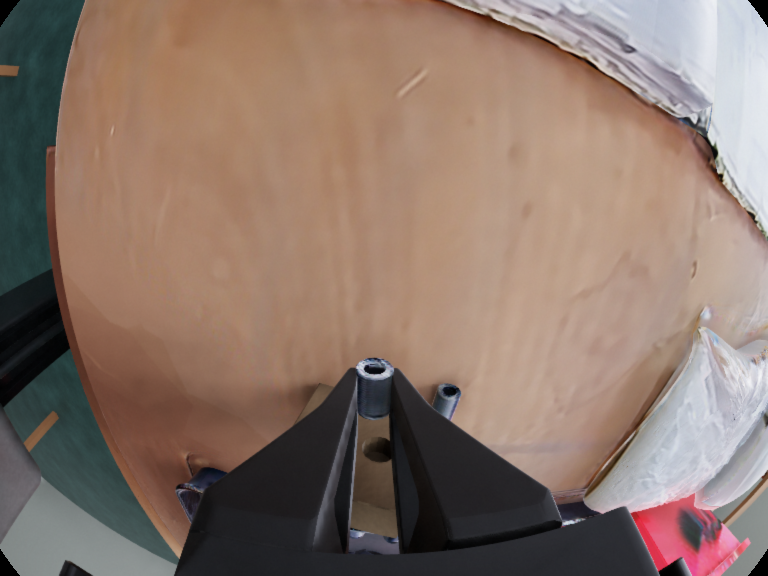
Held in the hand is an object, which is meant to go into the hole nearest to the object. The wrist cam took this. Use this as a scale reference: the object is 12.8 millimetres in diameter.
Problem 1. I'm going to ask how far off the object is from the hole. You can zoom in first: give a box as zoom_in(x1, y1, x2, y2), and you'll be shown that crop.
zoom_in(300, 320, 480, 500)
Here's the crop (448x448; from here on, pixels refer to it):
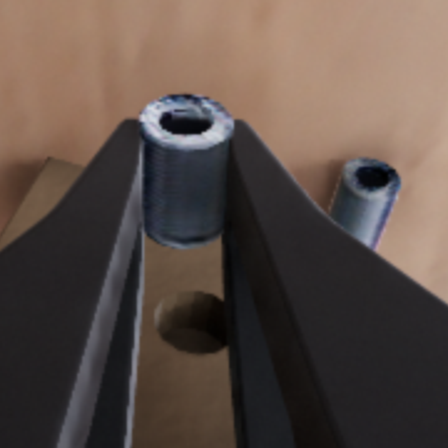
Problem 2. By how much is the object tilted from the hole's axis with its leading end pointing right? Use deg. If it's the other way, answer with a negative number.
6.3
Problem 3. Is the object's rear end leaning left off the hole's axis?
yes
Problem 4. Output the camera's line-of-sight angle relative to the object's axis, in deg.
47.0
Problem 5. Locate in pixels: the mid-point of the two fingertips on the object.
x=184, y=151
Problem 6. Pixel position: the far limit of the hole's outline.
x=201, y=291
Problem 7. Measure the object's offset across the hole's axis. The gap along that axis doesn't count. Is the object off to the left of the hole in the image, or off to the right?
It's off to the left.
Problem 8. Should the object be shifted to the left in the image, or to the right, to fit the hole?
It should be shifted to the right.
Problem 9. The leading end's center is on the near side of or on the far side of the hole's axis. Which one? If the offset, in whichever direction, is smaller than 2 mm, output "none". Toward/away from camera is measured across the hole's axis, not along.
near side
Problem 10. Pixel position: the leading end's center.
x=183, y=221
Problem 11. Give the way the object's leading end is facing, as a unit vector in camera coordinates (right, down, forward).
[-0.03, 0.93, 0.36]
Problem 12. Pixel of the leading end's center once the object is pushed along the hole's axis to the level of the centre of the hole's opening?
x=161, y=340
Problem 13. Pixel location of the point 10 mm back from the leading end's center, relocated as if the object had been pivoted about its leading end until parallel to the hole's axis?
x=192, y=169
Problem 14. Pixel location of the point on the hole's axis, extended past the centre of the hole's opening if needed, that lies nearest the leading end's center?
x=222, y=202
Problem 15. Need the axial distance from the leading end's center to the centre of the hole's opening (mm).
29
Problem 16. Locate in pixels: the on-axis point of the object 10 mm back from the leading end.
x=184, y=168
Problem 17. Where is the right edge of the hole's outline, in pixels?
x=238, y=329
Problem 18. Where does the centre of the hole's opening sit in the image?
x=196, y=321
